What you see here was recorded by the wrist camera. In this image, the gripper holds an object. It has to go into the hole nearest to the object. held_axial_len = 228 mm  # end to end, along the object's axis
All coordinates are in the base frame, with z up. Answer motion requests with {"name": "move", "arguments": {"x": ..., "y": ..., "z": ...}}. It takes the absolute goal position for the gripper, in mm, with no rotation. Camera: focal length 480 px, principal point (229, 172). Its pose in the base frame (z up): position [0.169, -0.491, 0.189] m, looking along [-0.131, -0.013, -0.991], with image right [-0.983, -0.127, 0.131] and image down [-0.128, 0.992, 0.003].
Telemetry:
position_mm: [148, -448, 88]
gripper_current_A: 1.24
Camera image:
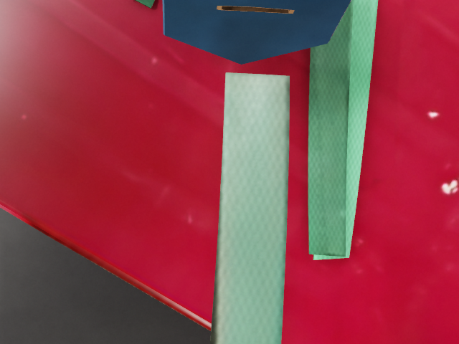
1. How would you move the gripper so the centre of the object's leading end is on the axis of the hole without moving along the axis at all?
{"name": "move", "arguments": {"x": 148, "y": -449, "z": 90}}

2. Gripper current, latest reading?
1.24 A

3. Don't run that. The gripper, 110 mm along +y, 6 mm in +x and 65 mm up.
{"name": "move", "arguments": {"x": 154, "y": -338, "z": 153}}
